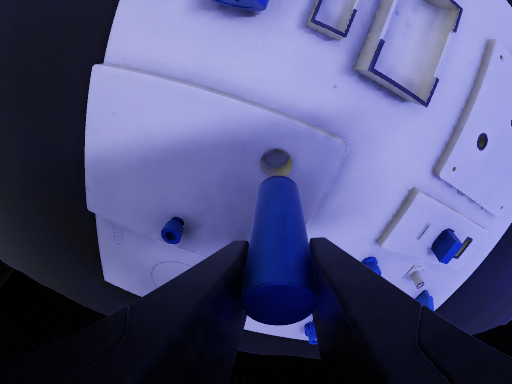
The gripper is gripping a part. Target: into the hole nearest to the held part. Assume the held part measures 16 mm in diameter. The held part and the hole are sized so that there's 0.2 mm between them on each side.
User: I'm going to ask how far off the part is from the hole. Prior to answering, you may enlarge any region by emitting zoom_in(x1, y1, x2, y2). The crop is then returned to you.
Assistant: zoom_in(140, 40, 400, 300)
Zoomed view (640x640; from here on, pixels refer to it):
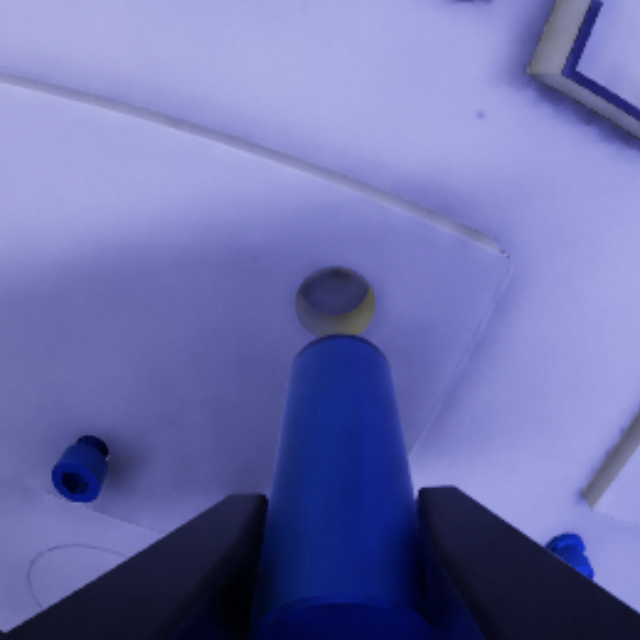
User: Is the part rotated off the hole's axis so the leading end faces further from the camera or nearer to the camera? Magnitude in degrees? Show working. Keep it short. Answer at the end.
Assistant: Leading end at (340, 380)
30 mm back along its center line: (341, 509)
If it were straight, that would be at (344, 514)
The difference has a component of 5.4 px nearer to the camera
At about 6.73 px/mm, that's 5.4 / 6.73 = 0.8 mm
Its rear end leans asin(0.8 / 30) = 2° that way, so its leading end points further from the camera
=> further, 2 deg
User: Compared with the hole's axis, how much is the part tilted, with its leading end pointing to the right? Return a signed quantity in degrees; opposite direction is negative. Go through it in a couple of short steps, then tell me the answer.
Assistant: Leading end at (340, 380)
30 mm back along its center line: (341, 509)
If it were straight, that would be at (344, 514)
The difference has a component of 2.3 px to the left
At about 9.15 px/mm, that's 2.3 / 9.15 = 0.3 mm
Its rear end leans asin(0.3 / 30) = 1° that way, so its leading end points to the right
=> +1
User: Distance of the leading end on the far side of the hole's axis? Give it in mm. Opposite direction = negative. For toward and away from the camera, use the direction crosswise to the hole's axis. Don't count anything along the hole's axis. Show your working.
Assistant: Leading end at (340, 380), hole at (335, 305)
Gap along the axis ≈ 36.8 mm
Pushed straight in, it lands at (336, 294)
Its miss has a component of 11.0 px nearer to the camera
Scale that way ≈ 4.43 px/mm
Offset = 11.0 / 4.43 = 2.5 mm
=> -2.5
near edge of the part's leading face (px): (338, 332)
